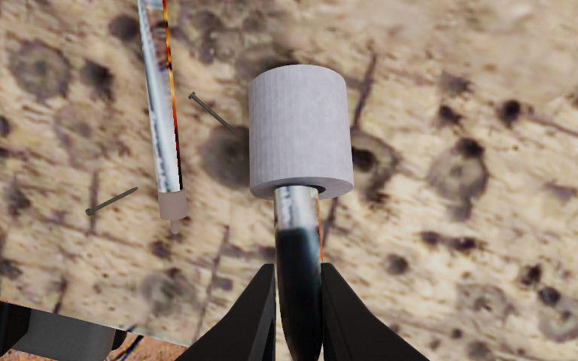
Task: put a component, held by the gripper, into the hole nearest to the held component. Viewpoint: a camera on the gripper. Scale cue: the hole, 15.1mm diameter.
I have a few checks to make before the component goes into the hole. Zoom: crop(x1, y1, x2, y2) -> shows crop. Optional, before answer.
crop(100, 81, 380, 361)
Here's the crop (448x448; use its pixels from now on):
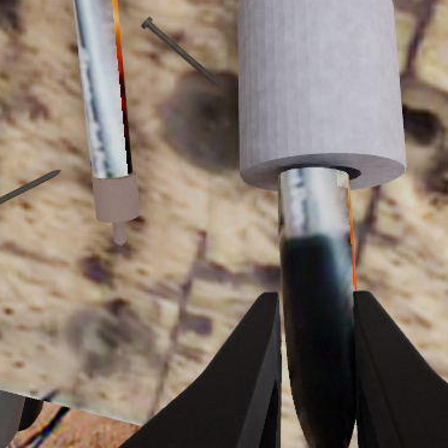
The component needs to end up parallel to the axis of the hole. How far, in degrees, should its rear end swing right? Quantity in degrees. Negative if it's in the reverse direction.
0
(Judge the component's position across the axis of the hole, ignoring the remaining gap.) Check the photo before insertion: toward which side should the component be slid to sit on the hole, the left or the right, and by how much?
The right, 1.8 mm
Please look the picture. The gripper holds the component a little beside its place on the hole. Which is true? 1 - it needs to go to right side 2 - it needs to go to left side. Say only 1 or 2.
1
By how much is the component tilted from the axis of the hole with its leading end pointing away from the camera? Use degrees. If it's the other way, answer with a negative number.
-1
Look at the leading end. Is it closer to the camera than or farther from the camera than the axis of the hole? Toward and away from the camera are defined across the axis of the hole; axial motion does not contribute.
closer
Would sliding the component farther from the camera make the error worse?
No
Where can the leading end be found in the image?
(313, 174)
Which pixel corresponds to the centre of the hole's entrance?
(323, 175)
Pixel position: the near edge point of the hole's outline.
(322, 165)
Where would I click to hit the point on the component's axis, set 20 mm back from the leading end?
(317, 282)
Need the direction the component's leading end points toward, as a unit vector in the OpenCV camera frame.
[-0.03, -0.97, 0.25]
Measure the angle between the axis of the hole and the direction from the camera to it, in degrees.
76
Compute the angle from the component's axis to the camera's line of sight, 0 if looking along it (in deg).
77
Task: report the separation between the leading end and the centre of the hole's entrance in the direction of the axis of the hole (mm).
1.0
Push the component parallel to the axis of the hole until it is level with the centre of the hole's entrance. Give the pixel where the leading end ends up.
(313, 169)
